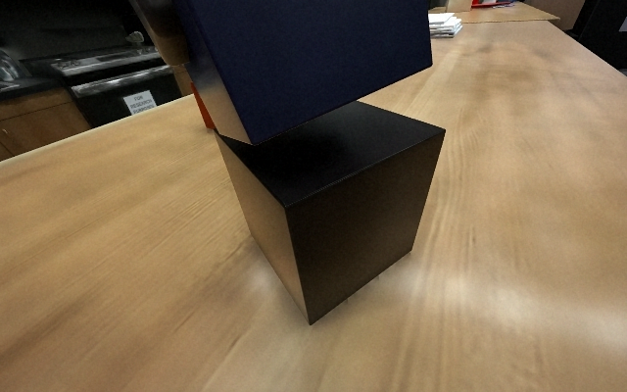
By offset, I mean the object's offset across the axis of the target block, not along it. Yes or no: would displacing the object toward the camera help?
No
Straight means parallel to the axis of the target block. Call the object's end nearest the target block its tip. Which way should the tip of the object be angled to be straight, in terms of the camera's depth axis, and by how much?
Away from the camera, 12.0°
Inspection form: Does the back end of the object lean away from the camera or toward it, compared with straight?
The back end leans 12.0° away from the camera.
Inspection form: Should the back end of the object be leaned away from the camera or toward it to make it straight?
The back end should be leaned 12.0° toward the camera.
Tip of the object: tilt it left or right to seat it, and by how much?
Left by 14.0°
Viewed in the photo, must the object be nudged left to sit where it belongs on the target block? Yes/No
No
